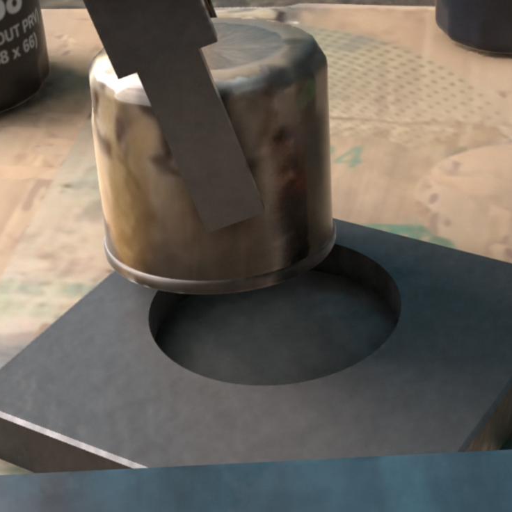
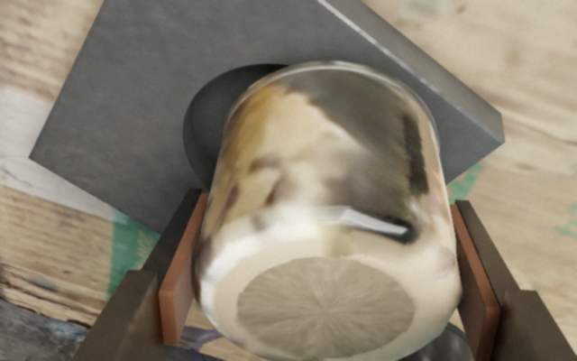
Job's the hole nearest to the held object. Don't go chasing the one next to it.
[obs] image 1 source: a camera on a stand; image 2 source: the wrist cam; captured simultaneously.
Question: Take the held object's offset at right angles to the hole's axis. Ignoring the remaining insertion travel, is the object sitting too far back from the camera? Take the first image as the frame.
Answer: Yes.

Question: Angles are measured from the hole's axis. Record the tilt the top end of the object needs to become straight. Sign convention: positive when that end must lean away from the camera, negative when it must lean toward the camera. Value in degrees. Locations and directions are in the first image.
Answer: -7.3°

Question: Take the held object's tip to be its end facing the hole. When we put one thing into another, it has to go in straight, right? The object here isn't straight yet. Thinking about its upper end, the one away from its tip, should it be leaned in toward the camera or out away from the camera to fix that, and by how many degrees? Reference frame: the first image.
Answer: In toward the camera, 7.3 degrees.

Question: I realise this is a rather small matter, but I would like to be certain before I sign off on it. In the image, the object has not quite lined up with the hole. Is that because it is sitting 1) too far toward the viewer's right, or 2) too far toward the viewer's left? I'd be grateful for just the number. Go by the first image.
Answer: 2

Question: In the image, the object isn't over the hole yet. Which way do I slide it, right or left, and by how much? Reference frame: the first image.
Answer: Right, 13.8 mm

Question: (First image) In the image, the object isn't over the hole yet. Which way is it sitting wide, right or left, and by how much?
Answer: Left, 13.8 mm
